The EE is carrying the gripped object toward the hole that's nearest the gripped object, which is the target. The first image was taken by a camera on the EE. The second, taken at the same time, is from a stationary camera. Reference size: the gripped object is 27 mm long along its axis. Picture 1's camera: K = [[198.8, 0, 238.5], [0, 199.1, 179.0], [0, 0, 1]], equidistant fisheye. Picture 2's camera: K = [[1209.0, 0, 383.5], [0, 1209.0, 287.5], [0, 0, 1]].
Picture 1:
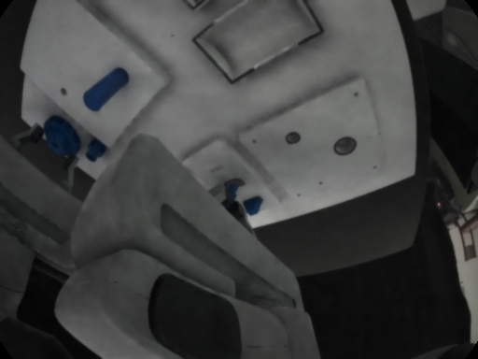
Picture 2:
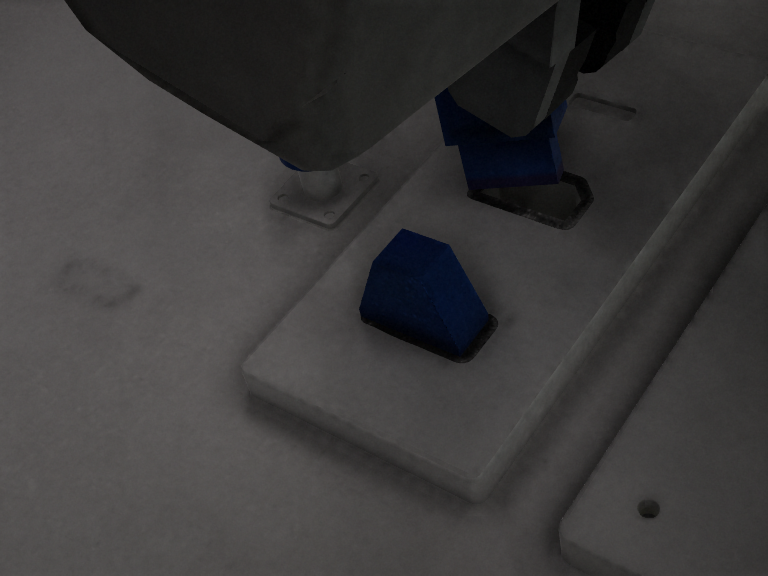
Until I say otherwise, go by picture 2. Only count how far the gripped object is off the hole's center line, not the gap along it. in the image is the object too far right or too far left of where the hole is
too far left
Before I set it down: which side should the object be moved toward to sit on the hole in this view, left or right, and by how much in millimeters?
Right, 3 millimeters
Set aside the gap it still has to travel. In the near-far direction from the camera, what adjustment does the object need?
Move it nearer the camera.
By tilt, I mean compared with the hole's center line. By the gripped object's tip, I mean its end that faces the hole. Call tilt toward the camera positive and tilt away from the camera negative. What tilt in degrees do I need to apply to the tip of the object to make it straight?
-13.6°
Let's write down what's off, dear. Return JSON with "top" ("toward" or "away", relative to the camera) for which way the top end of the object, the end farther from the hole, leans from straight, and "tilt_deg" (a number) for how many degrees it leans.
{"top": "away", "tilt_deg": 13.6}
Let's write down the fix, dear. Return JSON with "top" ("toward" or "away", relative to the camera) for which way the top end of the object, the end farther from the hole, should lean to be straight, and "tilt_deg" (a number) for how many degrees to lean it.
{"top": "toward", "tilt_deg": 13.6}
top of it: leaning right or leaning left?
left
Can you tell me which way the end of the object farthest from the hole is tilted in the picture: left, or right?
Left
